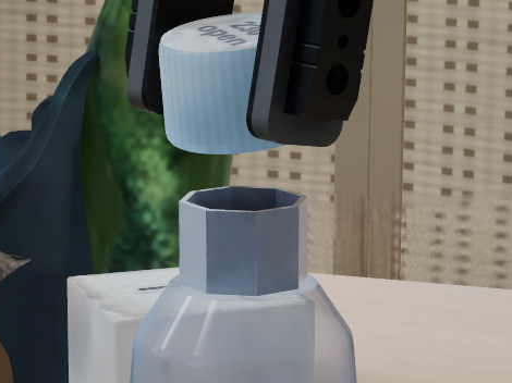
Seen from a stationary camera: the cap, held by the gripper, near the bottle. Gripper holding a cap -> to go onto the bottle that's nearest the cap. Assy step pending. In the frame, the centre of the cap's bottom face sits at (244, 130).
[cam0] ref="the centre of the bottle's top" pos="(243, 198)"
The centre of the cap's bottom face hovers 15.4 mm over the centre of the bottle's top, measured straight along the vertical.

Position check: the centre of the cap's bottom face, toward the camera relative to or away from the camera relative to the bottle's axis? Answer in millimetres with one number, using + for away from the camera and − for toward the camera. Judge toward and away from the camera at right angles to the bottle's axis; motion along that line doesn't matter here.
-0.2
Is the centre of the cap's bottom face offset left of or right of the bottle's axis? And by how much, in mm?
0.2 mm right
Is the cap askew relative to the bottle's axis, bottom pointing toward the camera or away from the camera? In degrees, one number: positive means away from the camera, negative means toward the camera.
7.2
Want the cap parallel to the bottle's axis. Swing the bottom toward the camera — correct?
Yes
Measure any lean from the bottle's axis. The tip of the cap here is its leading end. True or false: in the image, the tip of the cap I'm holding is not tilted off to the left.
True
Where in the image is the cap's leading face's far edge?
(243, 107)
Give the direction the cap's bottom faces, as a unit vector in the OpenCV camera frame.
[0.09, 0.95, 0.31]
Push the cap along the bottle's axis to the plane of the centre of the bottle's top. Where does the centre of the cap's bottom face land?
(244, 198)
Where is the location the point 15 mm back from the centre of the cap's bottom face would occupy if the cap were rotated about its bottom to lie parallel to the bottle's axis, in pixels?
(244, 61)
